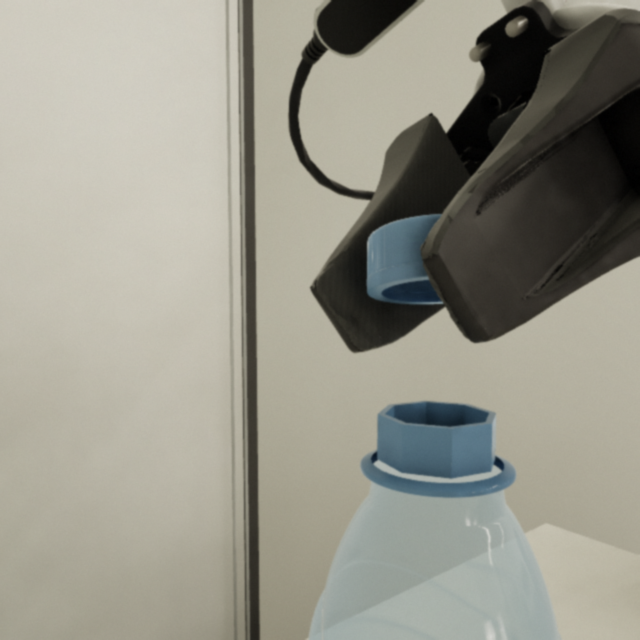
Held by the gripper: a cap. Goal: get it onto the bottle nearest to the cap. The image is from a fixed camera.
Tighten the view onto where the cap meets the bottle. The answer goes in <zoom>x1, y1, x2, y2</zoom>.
<zoom>330, 230, 590, 490</zoom>
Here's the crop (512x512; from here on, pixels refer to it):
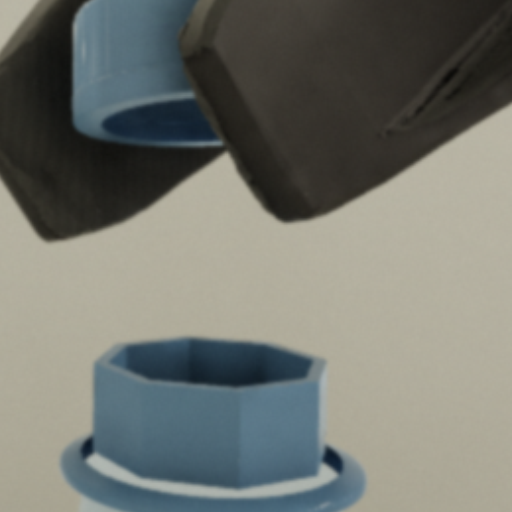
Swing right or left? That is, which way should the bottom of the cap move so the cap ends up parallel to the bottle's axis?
Left
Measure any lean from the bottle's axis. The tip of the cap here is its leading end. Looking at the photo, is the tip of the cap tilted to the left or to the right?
To the right.
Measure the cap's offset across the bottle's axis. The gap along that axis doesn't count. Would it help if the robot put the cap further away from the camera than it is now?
No
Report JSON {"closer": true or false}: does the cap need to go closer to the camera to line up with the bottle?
{"closer": true}
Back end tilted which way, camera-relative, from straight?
Away from the camera.
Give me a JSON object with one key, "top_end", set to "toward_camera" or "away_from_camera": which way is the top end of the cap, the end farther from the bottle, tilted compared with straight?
{"top_end": "away_from_camera"}
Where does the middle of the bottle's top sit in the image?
[210, 361]
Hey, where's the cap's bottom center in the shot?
[211, 121]
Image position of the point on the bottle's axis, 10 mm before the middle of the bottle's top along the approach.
[211, 270]
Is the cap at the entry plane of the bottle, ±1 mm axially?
No
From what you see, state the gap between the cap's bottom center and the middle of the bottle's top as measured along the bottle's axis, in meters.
0.0258
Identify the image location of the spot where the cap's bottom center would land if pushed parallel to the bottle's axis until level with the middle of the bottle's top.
[208, 345]
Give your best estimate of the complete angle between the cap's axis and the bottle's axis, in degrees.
14
